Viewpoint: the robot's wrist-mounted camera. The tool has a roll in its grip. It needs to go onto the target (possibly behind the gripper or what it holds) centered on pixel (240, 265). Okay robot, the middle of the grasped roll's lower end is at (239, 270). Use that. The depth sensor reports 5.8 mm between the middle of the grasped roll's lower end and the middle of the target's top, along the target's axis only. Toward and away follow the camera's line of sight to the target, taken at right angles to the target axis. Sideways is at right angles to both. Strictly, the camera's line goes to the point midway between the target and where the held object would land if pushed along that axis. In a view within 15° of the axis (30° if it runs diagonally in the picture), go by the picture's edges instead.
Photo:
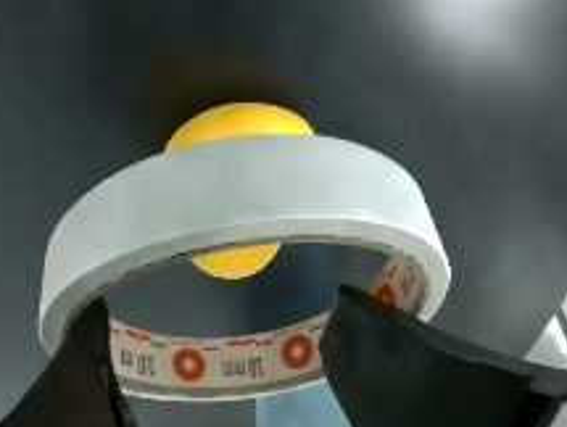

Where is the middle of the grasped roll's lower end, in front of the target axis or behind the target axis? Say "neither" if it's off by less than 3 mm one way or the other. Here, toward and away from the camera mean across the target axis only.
In front
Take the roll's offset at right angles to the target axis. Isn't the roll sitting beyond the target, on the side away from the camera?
No
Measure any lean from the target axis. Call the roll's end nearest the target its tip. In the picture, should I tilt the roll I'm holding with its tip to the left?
Yes
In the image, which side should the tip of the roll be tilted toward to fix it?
Left
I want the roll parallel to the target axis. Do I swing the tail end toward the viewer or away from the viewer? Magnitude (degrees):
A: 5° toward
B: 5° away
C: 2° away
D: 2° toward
A
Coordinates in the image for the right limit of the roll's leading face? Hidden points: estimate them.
(423, 232)
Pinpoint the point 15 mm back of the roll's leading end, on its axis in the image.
(247, 329)
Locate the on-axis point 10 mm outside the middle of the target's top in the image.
(248, 298)
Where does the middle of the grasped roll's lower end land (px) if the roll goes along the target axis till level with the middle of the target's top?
(234, 250)
